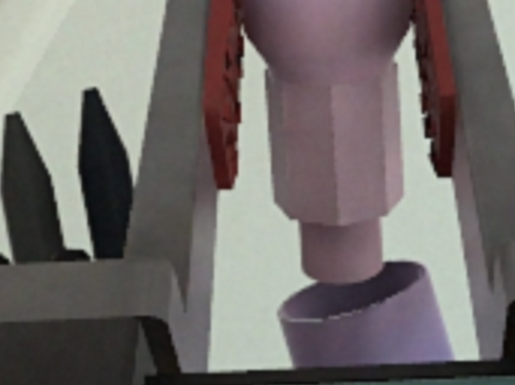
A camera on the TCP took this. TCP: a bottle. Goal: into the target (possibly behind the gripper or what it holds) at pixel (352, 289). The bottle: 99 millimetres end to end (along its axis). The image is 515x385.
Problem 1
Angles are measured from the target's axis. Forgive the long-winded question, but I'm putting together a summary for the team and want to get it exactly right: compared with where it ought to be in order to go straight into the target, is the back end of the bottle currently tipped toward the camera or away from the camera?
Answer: Toward
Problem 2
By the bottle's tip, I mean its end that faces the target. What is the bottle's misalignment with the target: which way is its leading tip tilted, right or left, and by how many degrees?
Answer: Left, 12.4 degrees
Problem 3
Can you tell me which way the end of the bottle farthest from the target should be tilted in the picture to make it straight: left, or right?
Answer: Left
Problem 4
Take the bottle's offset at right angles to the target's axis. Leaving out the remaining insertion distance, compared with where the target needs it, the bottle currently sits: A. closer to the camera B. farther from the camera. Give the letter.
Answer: A
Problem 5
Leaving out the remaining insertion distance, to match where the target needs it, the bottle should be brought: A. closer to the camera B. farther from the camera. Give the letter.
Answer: B
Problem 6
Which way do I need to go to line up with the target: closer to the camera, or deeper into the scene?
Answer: Deeper into the scene.
